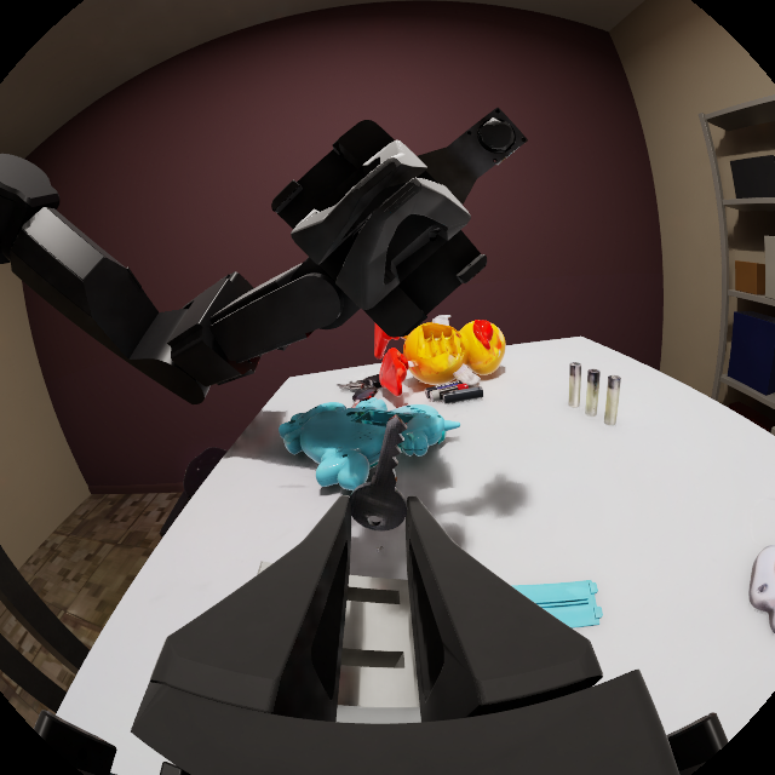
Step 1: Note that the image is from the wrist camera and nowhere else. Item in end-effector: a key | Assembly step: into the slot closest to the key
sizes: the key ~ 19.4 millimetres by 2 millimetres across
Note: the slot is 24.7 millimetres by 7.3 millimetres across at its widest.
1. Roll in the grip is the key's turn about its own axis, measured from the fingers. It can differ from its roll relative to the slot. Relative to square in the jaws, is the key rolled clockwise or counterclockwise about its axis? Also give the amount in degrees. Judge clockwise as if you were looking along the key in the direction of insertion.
clockwise, 9°
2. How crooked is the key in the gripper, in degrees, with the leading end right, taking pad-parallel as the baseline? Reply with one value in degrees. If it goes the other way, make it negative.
-10
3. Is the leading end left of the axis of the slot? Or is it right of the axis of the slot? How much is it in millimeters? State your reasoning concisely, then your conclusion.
Leading end at [372, 528], slot at [370, 595]
Gap along the axis ≈ 40.0 mm
Pushed straight in, it lands at [358, 591]
Its miss has a component of 12.4 px left
Scale that way ≈ 2.42 px/mm
Offset = 12.4 / 2.42 = 5.1 mm
Answer: left, 5.1 mm
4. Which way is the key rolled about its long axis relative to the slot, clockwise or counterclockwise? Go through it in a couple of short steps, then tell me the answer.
Across its leading end, its midline runs from [357, 524] to [387, 531]
Matched to the slot, that would run from [357, 526] to [388, 529]
So it's rolled about 11° clockwise
Answer: clockwise
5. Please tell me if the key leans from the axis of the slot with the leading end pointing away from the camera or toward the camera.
toward
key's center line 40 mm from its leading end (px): [396, 423]
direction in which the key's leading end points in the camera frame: [-0.19, 0.94, 0.29]
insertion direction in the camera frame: [-0.18, 0.92, 0.35]
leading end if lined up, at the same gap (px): [387, 532]
